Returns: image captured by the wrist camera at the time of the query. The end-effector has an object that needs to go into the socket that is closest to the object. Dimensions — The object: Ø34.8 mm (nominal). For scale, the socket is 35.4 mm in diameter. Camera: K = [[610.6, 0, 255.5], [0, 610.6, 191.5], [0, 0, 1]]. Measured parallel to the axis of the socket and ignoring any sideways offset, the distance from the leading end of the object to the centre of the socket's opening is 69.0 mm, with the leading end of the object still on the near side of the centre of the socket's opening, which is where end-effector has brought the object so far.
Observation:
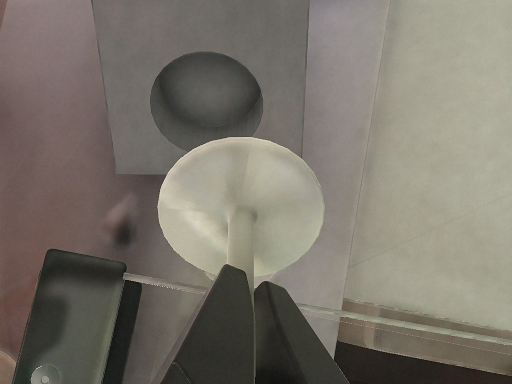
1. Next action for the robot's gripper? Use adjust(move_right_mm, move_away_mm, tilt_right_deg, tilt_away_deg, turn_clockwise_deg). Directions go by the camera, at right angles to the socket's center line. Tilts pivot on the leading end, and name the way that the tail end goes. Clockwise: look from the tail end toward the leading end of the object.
adjust(-11.1, 9.1, 0, 0, 0)
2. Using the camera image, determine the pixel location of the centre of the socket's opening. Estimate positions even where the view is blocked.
[206, 106]
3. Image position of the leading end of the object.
[241, 209]
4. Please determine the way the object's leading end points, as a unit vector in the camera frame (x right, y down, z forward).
[-0.01, -0.54, 0.84]
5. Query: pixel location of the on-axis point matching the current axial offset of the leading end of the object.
[186, 238]
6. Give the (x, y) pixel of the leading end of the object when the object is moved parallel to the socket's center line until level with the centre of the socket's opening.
[245, 82]
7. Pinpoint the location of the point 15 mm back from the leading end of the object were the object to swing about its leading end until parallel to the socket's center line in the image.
[240, 253]
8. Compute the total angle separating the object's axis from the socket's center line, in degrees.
0 deg
